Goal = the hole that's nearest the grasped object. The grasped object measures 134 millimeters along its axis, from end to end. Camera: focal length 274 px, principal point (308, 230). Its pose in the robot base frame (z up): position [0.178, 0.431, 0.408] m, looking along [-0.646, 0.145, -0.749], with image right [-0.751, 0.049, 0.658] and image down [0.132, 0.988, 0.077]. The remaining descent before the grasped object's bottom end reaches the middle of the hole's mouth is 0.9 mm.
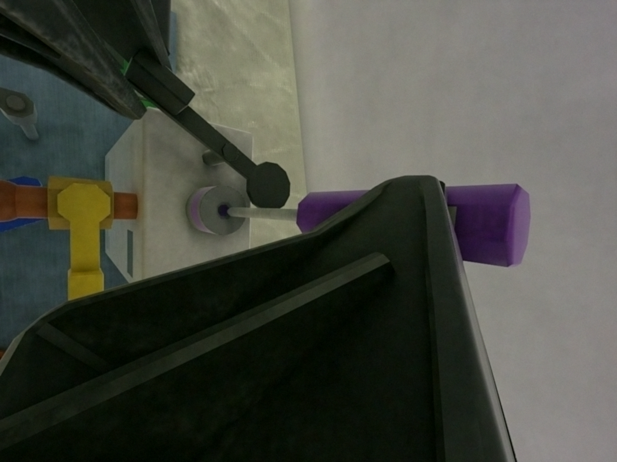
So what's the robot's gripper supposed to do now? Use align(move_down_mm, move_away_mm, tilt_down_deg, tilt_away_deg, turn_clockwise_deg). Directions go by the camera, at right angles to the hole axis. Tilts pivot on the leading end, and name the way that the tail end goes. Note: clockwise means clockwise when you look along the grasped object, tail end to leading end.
align(-0.5, -2.2, 0, -1, 0)
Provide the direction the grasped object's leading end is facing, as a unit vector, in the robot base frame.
[0.01, 0.00, -1.00]
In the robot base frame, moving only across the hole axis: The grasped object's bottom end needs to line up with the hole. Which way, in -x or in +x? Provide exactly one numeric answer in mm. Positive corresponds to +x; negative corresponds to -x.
2
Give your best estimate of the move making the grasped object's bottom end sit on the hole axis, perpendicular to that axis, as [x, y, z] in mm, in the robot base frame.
[2.1, -0.8, 0.0]
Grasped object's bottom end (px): (229, 211)
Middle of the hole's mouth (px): (224, 210)
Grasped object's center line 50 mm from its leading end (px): (281, 214)
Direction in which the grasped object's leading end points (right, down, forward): [-0.67, -0.08, 0.74]
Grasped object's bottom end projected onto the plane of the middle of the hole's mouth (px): (228, 211)
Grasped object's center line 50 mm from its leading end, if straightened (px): (280, 214)
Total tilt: 1 degree
